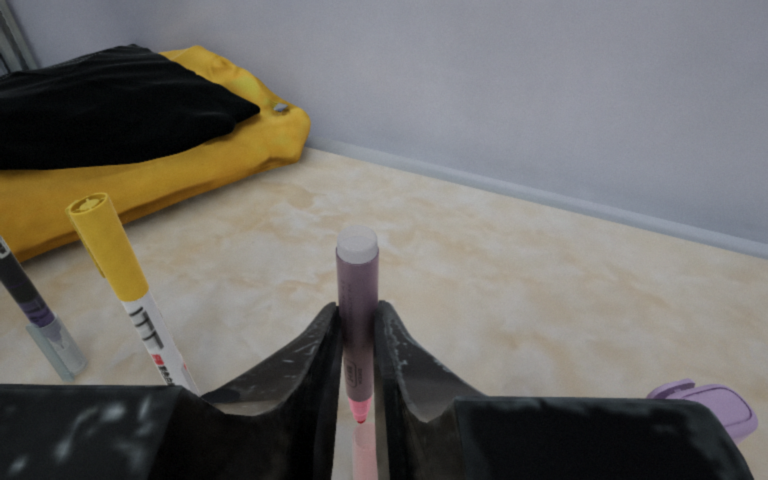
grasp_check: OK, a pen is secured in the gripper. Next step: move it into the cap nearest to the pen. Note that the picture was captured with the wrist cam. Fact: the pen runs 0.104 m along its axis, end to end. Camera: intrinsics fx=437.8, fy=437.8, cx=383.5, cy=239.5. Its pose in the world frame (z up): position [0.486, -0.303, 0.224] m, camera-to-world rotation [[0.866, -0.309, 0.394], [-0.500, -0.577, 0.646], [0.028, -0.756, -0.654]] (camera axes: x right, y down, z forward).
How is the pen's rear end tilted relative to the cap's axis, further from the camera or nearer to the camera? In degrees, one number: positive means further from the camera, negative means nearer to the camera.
-1

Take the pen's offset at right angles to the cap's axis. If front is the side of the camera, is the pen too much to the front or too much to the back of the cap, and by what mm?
Too much to the back, 5.6 mm.

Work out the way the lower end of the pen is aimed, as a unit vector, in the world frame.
[0.01, 0.01, -1.00]

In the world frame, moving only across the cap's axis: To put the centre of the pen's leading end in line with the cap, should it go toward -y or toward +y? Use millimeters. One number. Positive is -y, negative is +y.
6.3

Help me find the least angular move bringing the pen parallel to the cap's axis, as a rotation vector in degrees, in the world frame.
[0, 0, 0]
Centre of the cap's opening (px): (367, 435)
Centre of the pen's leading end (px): (360, 421)
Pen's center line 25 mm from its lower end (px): (359, 390)
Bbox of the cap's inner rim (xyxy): [354, 423, 380, 449]
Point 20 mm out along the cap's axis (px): (367, 412)
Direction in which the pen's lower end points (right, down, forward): [-0.03, 0.75, 0.66]
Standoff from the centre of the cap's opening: 1.7 mm
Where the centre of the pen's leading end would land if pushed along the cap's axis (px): (360, 423)
